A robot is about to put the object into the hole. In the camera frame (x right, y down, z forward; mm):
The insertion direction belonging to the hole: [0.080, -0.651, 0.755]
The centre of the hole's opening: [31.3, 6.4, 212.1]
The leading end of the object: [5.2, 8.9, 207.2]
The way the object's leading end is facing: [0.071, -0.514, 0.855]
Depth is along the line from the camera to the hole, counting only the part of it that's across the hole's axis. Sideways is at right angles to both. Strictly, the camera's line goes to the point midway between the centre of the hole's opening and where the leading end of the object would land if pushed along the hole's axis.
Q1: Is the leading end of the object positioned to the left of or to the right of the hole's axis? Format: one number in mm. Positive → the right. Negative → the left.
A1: -25.5
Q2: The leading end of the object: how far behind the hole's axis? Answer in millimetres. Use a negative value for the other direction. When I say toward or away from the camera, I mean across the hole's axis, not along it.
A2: -2.3
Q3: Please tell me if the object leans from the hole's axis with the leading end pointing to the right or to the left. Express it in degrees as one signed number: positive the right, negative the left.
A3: -1
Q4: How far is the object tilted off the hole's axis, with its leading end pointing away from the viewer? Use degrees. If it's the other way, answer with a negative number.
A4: +10
